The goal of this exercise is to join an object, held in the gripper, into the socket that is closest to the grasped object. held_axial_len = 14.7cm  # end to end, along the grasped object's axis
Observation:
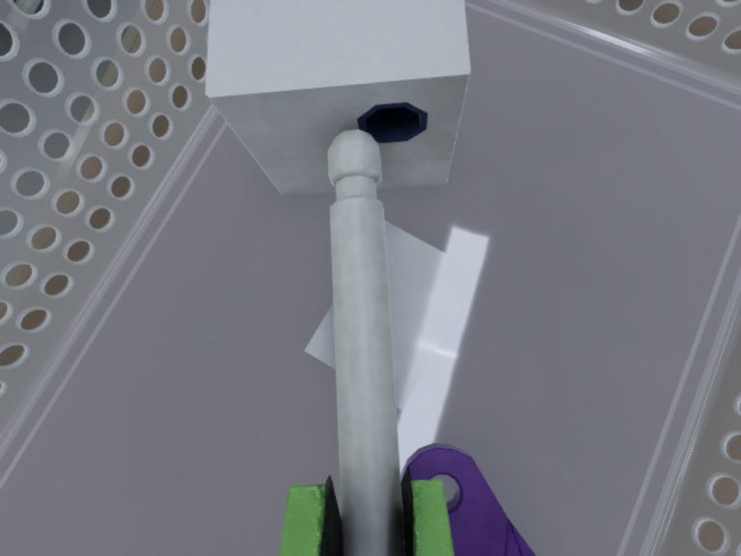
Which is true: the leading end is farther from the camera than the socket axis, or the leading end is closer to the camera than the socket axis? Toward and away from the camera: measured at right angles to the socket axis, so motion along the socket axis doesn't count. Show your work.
Leading end at x=353, y=138, socket at x=392, y=124
Gap along the axis ≈ 5.2 mm
Pushed straight in, it lands at x=353, y=118
Its miss has a component of 7.5 px closer to the camera
Scale that way ≈ 2.34 px/mm
Offset = 7.5 / 2.34 = 3.2 mm
Final answer: closer
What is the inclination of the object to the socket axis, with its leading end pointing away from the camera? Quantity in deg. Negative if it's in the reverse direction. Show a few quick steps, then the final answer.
If it were straight, the object would be seen about 60° from end-on
It's seen about 61° from end-on
Its rear end leans 61 - 60 = 1° farther from the camera, so its leading end points closer to the camera
Final answer: -1
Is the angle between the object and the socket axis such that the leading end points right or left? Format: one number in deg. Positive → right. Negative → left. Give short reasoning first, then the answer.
Leading end at x=353, y=138
50 mm back along its center line: x=364, y=350
If it were straight, that would be at x=359, y=350
The difference has a component of 4.5 px right
At about 4.64 px/mm, that's 4.5 / 4.64 = 1.0 mm
Its rear end leans asin(1.0 / 50) = 1° that way, so its leading end points left
Final answer: -1
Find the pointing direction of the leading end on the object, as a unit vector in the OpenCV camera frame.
[-0.05, -0.98, 0.19]
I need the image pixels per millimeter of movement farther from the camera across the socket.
2.3
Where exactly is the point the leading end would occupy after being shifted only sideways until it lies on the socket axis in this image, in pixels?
x=393, y=143
